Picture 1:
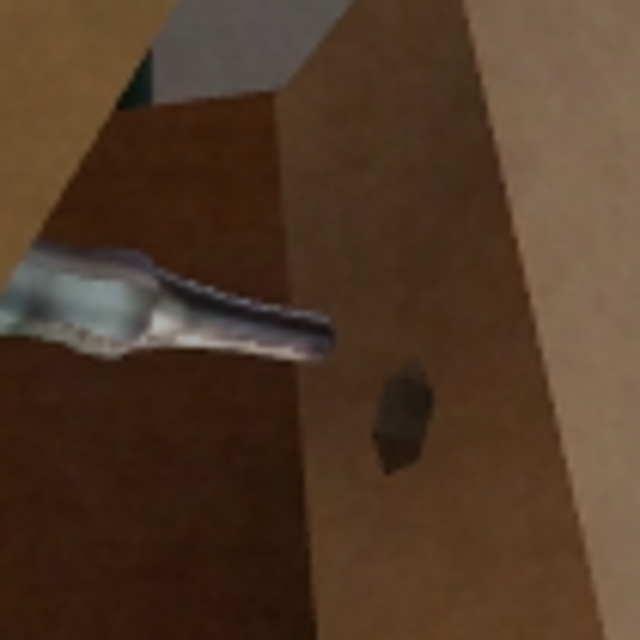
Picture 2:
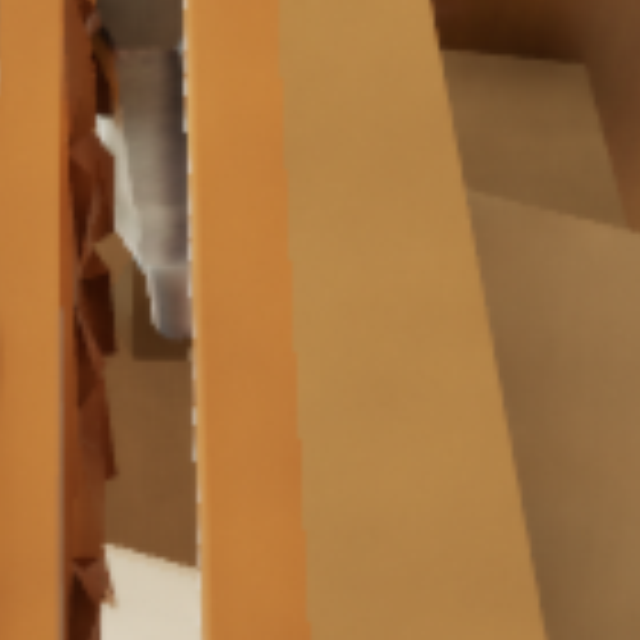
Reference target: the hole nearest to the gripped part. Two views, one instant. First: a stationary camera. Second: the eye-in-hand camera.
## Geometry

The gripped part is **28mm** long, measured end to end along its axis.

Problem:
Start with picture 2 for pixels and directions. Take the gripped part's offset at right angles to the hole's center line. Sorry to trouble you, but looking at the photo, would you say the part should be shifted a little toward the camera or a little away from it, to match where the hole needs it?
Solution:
away
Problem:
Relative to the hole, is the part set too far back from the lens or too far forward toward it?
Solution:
Too far forward toward the lens, 2.9 mm.
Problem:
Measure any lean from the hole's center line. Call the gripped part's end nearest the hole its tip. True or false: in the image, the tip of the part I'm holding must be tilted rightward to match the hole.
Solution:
False
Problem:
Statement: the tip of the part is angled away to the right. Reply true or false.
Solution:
true
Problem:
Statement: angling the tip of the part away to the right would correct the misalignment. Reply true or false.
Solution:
false
